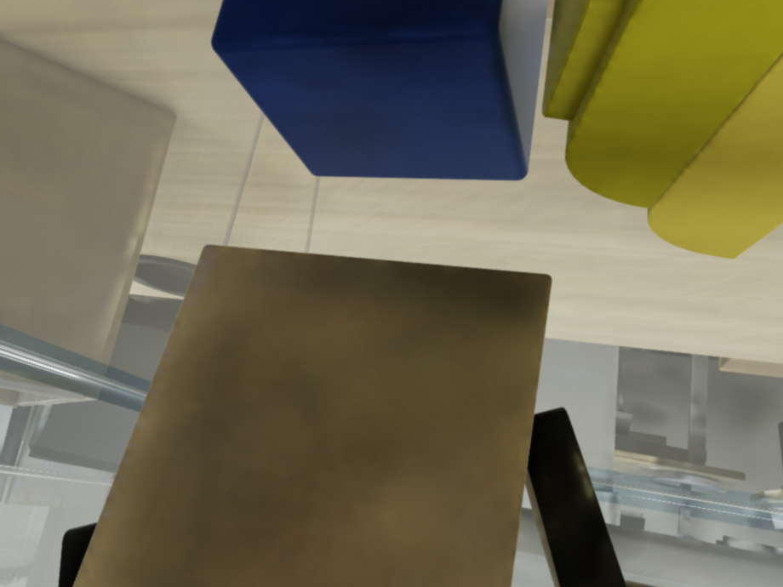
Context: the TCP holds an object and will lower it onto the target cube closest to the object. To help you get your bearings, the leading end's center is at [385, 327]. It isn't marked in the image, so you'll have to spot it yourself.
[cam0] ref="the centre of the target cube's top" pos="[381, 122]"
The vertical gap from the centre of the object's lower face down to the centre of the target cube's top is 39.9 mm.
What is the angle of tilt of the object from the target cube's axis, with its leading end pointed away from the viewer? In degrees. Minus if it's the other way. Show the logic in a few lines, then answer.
If it were straight, the object would be seen about 77° from end-on
It's seen about 70° from end-on
Its back end leans 77 - 70 = 7° toward the viewer, so its leading end points away from the viewer
Answer: 7

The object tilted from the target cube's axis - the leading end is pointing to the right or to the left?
Right

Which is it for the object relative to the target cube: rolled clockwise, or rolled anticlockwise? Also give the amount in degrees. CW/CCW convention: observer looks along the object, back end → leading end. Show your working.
Across its leading end, its midline runs from [248, 307] to [534, 348]
Matched to the target cube, that would run from [256, 315] to [534, 340]
So it's rolled about 9° clockwise
Answer: Clockwise, 9 deg

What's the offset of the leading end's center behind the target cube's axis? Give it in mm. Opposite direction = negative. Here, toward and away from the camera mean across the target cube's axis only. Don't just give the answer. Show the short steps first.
Leading end at [385, 327], target cube at [381, 122]
Gap along the axis ≈ 39.9 mm
Pushed straight on, it lands at [420, 128]
Its miss has a component of 1.0 px toward the viewer
Scale that way ≈ 2.6 px/mm
Offset = 1.0 / 2.6 = 0.4 mm
Answer: -0.4

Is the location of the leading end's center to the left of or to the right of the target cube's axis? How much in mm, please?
Right, 7.5 mm

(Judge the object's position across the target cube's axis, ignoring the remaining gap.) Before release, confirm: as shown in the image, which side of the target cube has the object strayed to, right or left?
Right

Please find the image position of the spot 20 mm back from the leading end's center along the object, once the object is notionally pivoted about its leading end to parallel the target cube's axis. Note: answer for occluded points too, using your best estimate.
[365, 442]

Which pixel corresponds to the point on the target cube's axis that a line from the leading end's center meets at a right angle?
[343, 319]
